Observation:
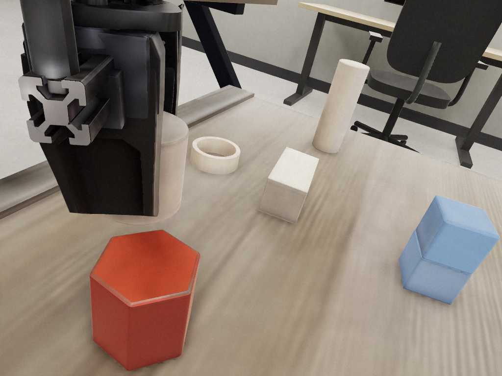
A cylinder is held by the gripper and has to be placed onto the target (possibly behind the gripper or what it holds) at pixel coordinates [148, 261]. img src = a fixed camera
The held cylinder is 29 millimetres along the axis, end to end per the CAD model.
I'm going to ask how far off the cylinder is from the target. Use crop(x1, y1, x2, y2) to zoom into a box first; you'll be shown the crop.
crop(0, 80, 270, 350)
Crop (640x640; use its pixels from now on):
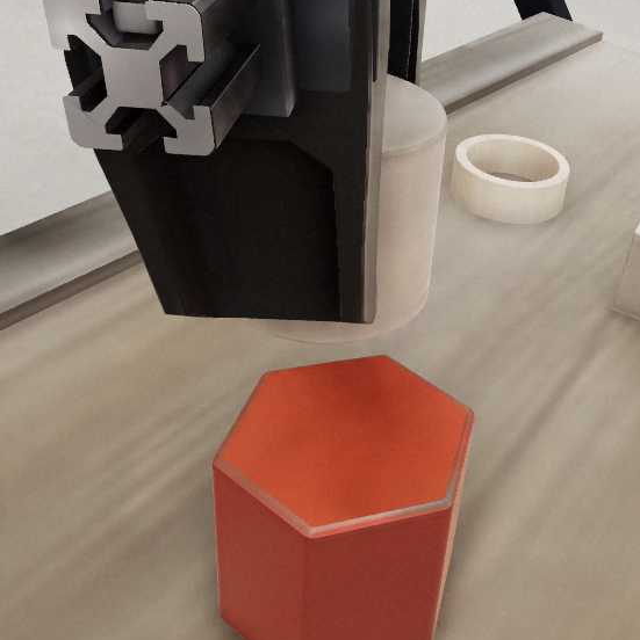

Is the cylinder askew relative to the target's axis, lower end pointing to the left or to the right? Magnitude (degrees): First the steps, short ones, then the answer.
Lower end at [329, 286]
10 mm back along its center line: [332, 228]
If it were straight, that would be at [332, 229]
The difference has a component of 0.9 px to the left
At about 7.37 px/mm, that's 0.9 / 7.37 = 0.1 mm
Its rear end leans asin(0.1 / 10) = 1° that way, so its lower end points to the right
Answer: right, 1°

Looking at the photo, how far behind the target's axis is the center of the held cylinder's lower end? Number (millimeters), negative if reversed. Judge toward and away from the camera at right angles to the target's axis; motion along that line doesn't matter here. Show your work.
Lower end at [329, 286], target at [352, 430]
Gap along the axis ≈ 26.8 mm
Pushed straight on, it lands at [322, 418]
Its miss has a component of 12.5 px away from the viewer
Scale that way ≈ 4.35 px/mm
Offset = 12.5 / 4.35 = 2.9 mm
Answer: +2.9
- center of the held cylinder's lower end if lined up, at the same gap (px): [362, 299]
